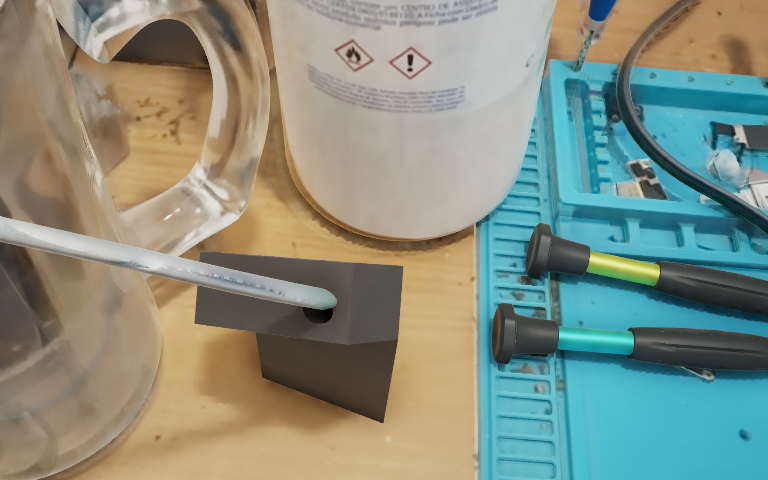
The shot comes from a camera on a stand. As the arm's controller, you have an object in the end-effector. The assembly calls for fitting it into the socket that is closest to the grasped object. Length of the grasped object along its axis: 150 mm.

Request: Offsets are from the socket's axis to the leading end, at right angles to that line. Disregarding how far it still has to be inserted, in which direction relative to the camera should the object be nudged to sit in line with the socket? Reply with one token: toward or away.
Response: away
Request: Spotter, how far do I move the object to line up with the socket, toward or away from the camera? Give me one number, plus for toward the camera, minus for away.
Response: -4 mm
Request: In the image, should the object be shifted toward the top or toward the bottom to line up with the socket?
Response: Toward the bottom
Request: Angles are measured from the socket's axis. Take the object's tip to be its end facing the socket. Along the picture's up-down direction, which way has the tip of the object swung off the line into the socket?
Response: Downward
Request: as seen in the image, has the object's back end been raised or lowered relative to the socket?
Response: it's been raised.
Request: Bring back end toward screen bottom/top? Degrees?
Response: Toward screen bottom, 7.7°
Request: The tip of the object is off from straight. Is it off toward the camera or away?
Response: toward
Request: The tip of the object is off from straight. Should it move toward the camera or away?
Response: away
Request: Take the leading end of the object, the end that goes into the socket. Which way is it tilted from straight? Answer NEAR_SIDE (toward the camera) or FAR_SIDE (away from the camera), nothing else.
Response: NEAR_SIDE
